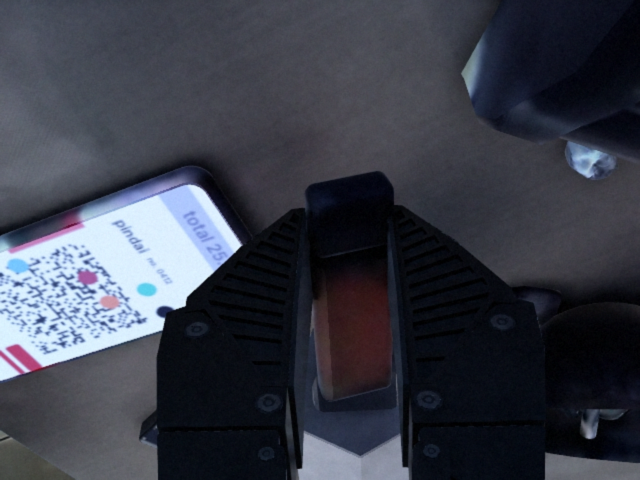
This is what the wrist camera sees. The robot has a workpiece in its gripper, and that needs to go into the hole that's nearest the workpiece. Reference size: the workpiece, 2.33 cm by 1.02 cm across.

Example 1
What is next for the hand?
Twist the workpiece 14 degrees clockwise, as seen from its back end. Then push it straight in.

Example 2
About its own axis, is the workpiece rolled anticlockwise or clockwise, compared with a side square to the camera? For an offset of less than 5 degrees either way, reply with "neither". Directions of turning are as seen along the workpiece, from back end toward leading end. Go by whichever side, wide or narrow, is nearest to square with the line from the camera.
Anticlockwise

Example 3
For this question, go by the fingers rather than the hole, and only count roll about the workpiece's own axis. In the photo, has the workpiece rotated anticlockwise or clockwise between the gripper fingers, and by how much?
It has rotated 16° anticlockwise between the fingers.

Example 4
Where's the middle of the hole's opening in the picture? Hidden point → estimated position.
[356, 390]

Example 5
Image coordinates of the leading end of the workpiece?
[355, 386]

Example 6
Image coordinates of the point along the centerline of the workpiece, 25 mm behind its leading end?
[353, 334]

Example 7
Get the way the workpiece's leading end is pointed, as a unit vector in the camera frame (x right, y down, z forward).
[0.05, 0.75, 0.66]

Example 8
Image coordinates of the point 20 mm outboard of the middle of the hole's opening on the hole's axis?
[354, 350]

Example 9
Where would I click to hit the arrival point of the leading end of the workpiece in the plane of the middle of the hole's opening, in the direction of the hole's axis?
[355, 390]
